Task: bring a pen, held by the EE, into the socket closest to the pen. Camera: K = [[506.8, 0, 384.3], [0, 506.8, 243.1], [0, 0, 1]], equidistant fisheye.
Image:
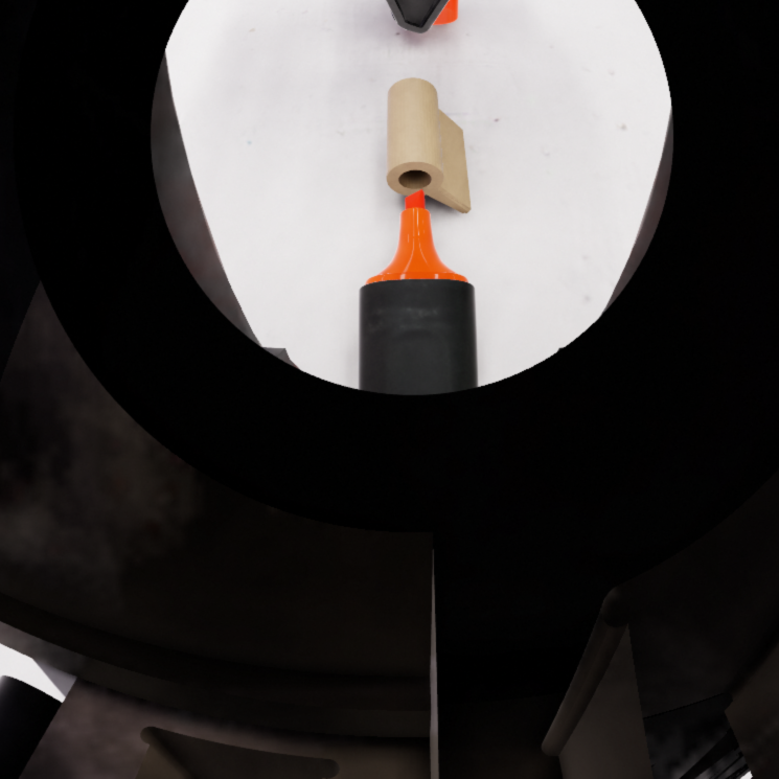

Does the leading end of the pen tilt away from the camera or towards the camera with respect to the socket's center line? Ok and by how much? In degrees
Towards, 6°

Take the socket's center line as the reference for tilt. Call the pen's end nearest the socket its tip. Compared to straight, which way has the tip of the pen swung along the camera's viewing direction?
Toward the camera

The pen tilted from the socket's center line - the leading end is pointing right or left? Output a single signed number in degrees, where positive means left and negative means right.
0

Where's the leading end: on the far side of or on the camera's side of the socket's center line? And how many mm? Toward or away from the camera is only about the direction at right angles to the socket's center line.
Camera's side, 6.4 mm

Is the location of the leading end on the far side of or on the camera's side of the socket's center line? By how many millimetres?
Camera's side, 6.4 mm
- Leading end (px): [415, 191]
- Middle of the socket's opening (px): [415, 179]
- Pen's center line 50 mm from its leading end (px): [419, 383]
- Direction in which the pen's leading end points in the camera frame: [0.01, -0.91, 0.42]
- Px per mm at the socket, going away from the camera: 2.1
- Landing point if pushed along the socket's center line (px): [414, 165]
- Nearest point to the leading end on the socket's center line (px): [415, 205]
